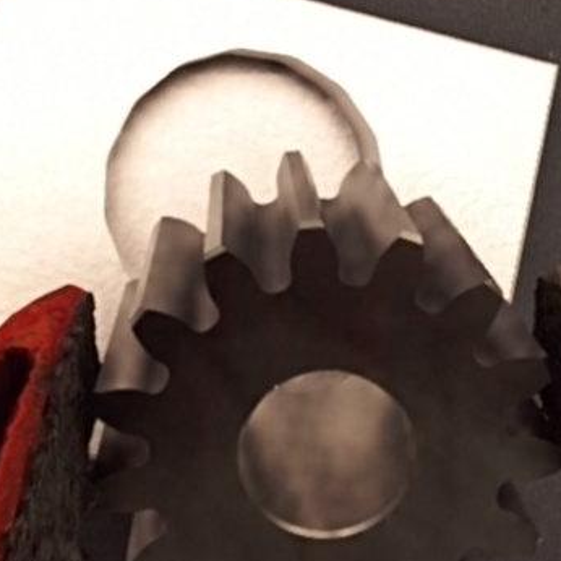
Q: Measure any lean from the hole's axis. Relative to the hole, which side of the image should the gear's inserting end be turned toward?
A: Left

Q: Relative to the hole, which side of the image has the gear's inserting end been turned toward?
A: Right

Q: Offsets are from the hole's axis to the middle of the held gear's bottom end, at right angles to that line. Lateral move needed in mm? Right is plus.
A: -1.6 mm

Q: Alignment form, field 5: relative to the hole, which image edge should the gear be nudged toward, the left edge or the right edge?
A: Left edge

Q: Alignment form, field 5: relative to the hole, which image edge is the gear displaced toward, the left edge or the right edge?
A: Right edge

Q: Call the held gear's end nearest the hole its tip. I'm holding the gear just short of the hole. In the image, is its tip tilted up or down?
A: Up

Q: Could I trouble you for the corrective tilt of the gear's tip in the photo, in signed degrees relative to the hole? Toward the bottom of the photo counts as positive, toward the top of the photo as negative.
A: +12.5°

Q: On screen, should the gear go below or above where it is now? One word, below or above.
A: above
